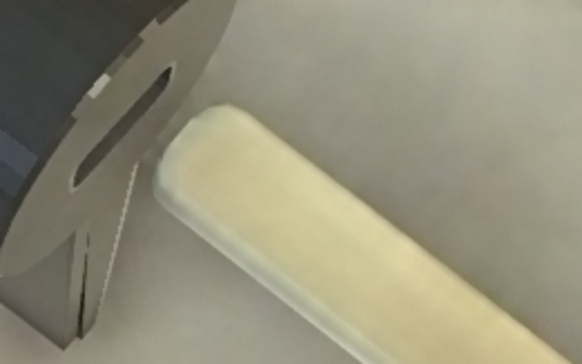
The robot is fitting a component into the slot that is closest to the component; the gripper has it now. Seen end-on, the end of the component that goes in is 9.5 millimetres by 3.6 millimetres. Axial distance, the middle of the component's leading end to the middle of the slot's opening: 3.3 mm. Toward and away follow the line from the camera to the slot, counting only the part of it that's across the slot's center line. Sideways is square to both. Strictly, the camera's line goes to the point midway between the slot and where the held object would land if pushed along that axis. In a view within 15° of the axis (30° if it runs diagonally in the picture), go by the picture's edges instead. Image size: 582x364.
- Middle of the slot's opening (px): [123, 126]
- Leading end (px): [177, 136]
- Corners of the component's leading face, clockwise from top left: [218, 86], [209, 102], [136, 187], [144, 172]
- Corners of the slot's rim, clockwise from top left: [173, 60], [167, 88], [72, 193], [75, 167]
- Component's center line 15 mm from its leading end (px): [331, 256]
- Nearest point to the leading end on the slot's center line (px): [157, 152]
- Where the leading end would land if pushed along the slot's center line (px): [143, 111]

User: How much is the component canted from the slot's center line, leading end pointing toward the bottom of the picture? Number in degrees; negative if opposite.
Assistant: -1.2

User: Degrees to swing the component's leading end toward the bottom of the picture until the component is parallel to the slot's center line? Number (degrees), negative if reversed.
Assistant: 1.2

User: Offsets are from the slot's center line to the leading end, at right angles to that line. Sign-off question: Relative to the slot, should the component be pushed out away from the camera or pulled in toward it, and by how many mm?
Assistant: In toward the camera, 2.7 mm

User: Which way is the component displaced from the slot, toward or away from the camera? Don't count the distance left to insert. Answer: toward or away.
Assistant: away

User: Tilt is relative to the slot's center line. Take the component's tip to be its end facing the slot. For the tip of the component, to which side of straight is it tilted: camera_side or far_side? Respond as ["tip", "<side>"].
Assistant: ["tip", "camera_side"]

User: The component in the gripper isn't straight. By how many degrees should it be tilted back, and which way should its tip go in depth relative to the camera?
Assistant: 5.6°, tip away from the camera

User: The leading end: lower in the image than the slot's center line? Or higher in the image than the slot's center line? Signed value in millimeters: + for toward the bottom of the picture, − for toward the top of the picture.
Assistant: -1.8

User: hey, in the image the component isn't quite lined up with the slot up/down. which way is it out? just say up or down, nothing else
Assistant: up
